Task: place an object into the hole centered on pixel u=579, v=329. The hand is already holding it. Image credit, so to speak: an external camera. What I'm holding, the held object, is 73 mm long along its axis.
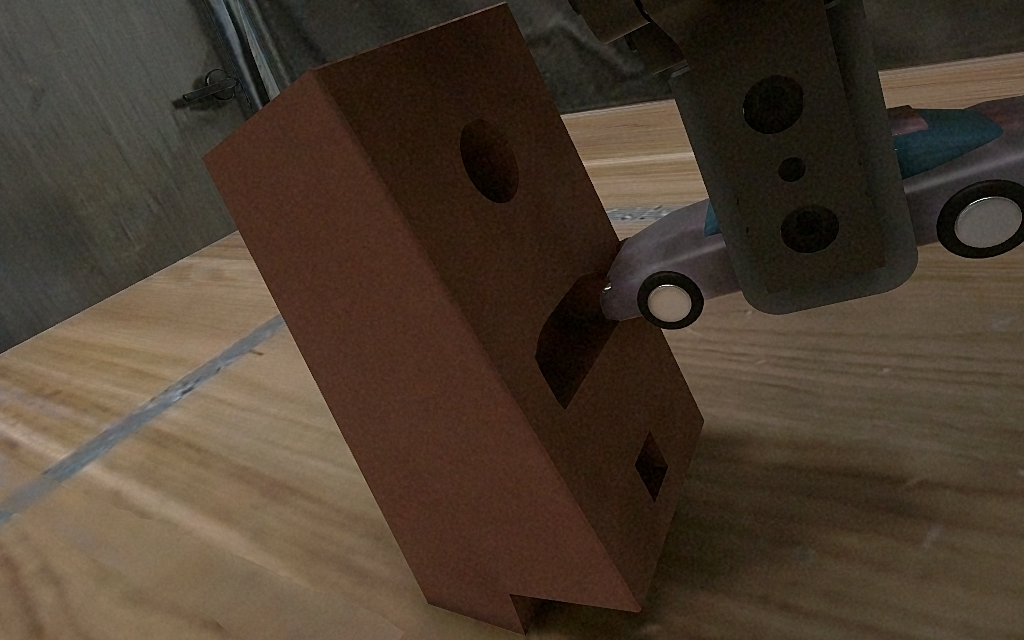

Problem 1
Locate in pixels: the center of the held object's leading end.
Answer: (607, 281)
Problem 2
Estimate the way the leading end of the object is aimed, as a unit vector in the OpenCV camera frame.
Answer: [-0.83, 0.24, 0.50]
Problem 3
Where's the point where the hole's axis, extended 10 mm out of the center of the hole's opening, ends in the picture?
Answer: (627, 319)
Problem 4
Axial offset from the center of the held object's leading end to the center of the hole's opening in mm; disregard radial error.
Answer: 1.7 mm
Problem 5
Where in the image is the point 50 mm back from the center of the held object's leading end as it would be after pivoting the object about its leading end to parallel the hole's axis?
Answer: (904, 204)
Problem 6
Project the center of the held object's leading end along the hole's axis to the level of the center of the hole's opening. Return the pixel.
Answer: (600, 283)
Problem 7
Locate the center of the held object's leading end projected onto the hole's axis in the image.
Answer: (587, 327)
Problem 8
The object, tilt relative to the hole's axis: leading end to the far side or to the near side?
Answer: Near side
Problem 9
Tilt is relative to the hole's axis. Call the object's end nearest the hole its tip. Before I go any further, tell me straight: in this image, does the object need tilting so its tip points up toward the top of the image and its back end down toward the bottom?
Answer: Yes
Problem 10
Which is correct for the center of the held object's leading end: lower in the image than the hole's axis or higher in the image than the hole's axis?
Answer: Higher
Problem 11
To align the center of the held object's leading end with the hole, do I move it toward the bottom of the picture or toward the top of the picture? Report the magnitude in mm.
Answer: Down, 7.7 mm
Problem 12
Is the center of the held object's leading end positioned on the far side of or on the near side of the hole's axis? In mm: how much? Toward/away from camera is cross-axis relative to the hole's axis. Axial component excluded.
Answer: Far side, 11.2 mm
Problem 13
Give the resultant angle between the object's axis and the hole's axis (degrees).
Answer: 9°
